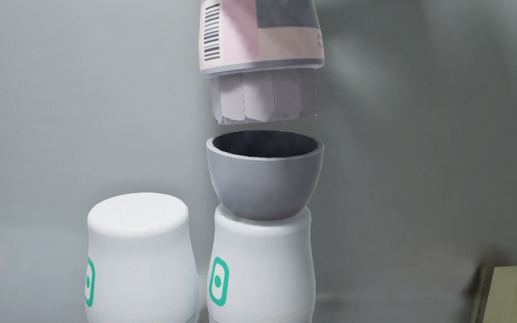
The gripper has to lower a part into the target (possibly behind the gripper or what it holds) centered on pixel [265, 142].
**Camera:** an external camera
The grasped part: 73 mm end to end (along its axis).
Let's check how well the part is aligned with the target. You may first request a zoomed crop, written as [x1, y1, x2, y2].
[130, 0, 400, 270]
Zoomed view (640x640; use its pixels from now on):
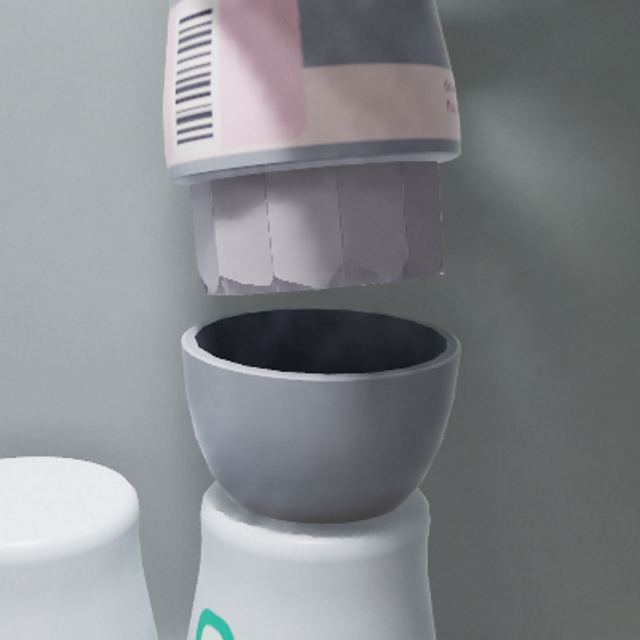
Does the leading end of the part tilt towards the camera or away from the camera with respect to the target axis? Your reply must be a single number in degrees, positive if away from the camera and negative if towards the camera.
-10
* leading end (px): (323, 283)
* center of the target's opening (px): (320, 338)
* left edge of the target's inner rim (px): (195, 335)
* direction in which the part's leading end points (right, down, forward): [0.09, 0.99, 0.13]
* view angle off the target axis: 75 degrees
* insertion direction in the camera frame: [-0.02, 0.96, 0.29]
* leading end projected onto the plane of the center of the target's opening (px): (322, 338)
